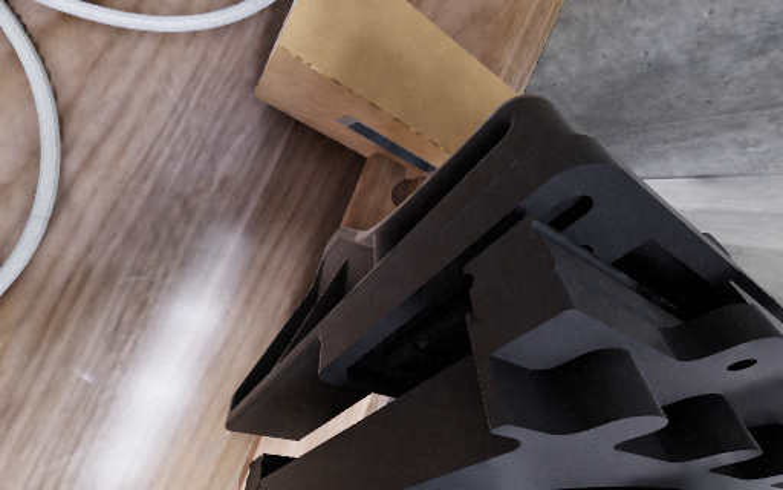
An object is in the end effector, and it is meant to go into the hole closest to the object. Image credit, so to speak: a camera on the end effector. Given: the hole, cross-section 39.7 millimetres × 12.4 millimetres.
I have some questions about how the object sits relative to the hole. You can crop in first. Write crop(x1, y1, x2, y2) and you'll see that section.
crop(320, 40, 520, 240)
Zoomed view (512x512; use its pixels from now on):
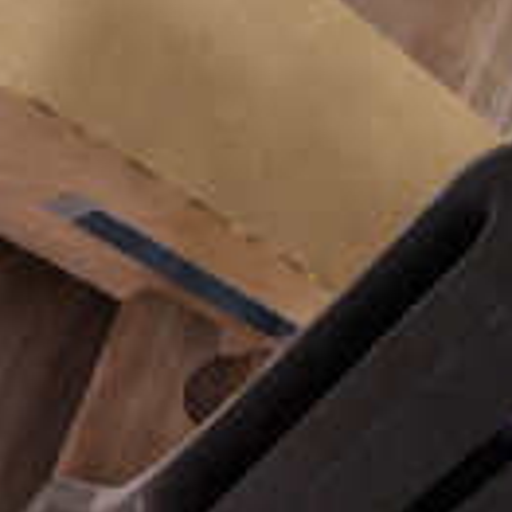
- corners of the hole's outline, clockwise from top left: [68, 221], [98, 208], [309, 333], [268, 336]
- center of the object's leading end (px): [230, 339]
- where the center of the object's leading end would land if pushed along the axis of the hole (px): [234, 328]
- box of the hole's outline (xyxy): [68, 208, 309, 336]
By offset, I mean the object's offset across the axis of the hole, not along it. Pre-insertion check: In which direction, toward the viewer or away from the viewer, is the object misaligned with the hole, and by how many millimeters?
Away from the viewer, 18.0 mm
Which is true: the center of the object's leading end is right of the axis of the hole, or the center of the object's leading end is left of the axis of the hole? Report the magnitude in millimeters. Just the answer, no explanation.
9.7 mm right
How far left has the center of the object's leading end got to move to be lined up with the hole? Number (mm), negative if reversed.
+9.7
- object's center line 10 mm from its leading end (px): [210, 391]
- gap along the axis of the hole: 2.1 mm
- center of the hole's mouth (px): [191, 278]
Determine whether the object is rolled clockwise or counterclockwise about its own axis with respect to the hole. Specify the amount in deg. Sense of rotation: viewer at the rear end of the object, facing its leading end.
8° counterclockwise
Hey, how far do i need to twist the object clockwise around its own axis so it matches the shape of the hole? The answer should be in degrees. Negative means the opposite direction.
+8
